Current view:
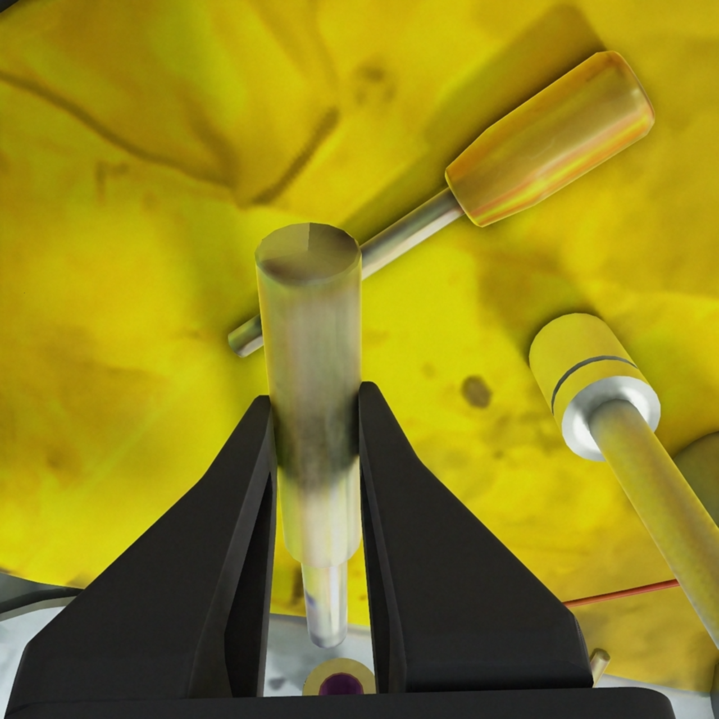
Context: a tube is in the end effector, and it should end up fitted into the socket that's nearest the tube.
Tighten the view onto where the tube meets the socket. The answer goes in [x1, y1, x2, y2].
[220, 499, 440, 719]
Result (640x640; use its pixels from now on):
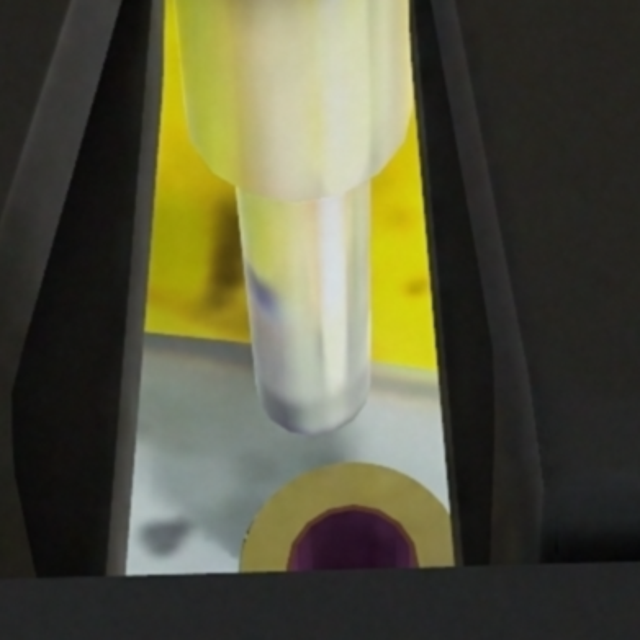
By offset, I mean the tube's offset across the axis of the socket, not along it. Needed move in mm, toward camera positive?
6.0 mm
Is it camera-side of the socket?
No.
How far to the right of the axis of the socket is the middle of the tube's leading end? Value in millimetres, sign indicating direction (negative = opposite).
-3.2
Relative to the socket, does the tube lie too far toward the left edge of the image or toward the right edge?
It lies too far toward the left edge.
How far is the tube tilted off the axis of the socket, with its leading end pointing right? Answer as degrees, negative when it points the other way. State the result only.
+1
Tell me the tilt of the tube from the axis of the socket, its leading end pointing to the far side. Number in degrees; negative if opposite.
-1
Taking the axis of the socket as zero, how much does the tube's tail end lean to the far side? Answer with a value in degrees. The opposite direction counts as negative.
+1
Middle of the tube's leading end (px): (313, 386)
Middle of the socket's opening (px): (352, 567)
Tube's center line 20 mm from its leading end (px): (307, 258)
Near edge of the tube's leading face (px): (314, 439)
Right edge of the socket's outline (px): (413, 565)
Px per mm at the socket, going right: 10.9
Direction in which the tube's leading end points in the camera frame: [0.00, 0.74, 0.67]
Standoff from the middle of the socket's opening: 22.3 mm
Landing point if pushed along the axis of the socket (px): (317, 506)
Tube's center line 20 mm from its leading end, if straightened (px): (309, 263)
